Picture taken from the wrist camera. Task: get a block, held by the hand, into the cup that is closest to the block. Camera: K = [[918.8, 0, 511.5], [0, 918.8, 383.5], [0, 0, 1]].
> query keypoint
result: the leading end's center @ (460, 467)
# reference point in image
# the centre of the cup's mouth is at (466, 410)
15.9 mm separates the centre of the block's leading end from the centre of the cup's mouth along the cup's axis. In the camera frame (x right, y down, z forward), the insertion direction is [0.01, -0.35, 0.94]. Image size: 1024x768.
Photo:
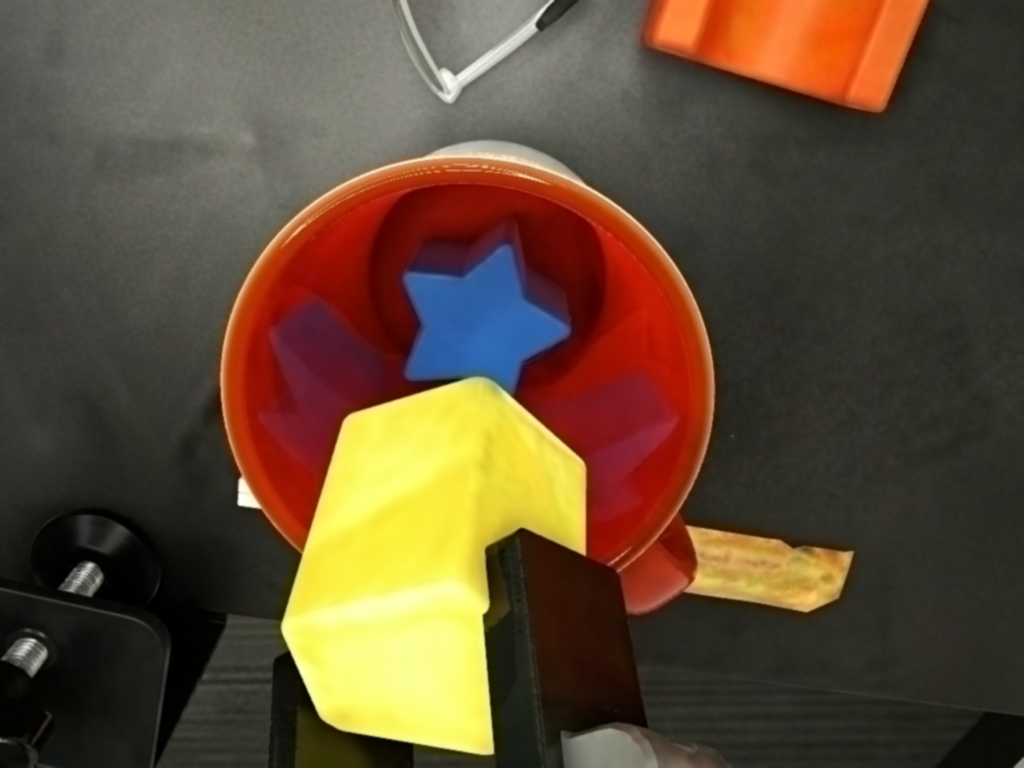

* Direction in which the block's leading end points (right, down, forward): [0.07, -0.65, 0.76]

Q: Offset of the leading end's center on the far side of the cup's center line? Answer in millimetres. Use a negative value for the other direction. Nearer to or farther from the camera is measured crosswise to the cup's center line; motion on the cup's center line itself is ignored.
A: 3.7

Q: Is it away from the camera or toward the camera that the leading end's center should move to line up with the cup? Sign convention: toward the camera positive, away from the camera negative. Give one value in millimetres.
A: 3.7
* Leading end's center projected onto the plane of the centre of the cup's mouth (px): (465, 429)
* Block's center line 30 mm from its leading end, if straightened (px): (445, 563)

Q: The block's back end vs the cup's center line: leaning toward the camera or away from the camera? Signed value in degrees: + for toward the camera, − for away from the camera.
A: -20

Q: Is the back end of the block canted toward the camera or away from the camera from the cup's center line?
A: Away
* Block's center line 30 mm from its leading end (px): (437, 619)
